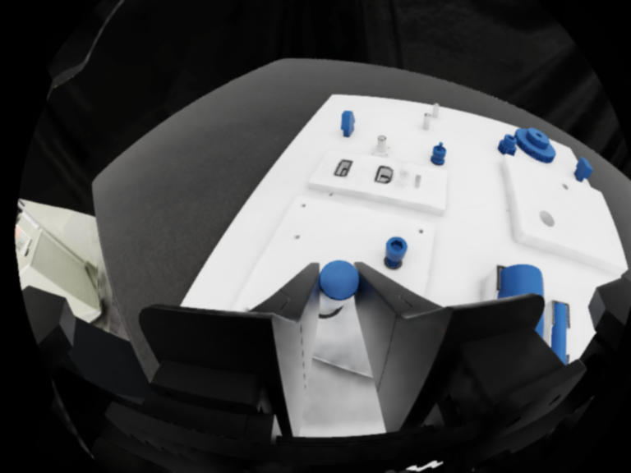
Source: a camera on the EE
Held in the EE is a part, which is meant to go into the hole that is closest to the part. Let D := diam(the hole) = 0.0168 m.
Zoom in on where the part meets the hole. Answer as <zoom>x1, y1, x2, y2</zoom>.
<zoom>290, 220, 410, 340</zoom>
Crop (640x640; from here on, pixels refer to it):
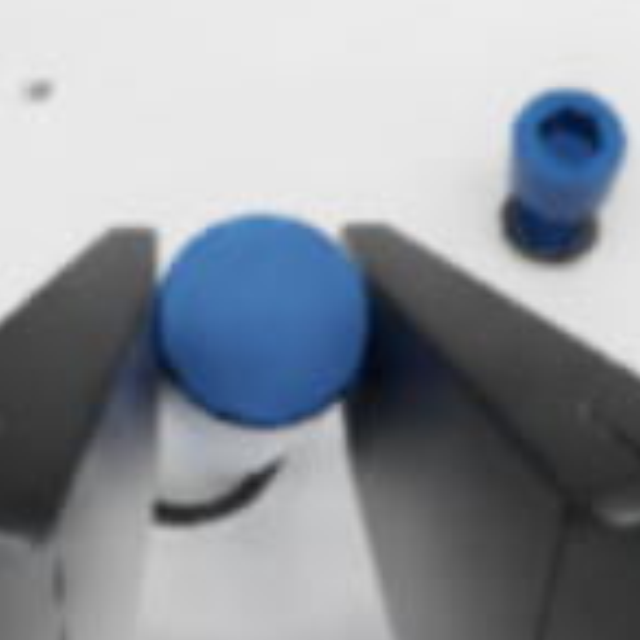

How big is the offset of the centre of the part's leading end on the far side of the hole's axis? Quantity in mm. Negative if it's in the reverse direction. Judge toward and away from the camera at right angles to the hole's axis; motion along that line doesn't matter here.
0

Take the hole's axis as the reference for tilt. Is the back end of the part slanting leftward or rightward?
It slants rightward.

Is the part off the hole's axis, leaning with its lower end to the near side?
no

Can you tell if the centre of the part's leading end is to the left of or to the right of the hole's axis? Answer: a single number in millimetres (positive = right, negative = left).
5
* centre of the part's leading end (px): (229, 404)
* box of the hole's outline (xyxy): [113, 365, 263, 505]
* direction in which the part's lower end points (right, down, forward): [0.02, 0.36, 0.93]
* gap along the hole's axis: 5 mm
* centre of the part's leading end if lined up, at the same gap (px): (183, 418)
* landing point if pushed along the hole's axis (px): (233, 420)
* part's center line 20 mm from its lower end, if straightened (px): (210, 327)
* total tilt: 16°
